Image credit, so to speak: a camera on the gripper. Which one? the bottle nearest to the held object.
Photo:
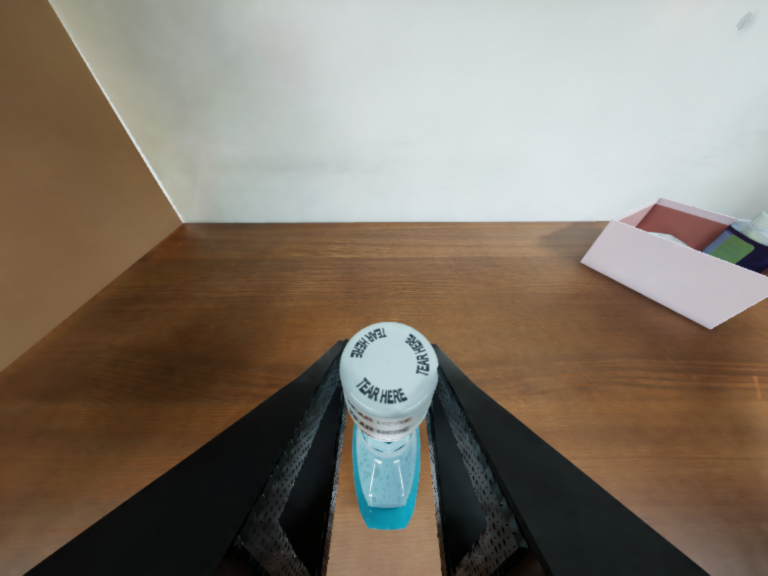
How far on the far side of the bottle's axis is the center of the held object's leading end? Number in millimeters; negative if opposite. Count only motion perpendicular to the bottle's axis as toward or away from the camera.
0.3

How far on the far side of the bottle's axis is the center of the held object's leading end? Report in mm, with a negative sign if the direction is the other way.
0.3

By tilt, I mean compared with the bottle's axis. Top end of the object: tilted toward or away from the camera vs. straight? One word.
toward

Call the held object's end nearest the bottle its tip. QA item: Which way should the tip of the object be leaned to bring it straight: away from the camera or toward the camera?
The tip should be leaned 3° toward the camera.
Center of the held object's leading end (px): (387, 396)
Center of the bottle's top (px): (387, 414)
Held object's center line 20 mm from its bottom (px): (388, 377)
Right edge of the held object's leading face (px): (426, 399)
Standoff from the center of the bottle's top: 20.9 mm
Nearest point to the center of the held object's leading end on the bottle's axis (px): (387, 397)
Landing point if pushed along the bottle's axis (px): (386, 413)
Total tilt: 3°
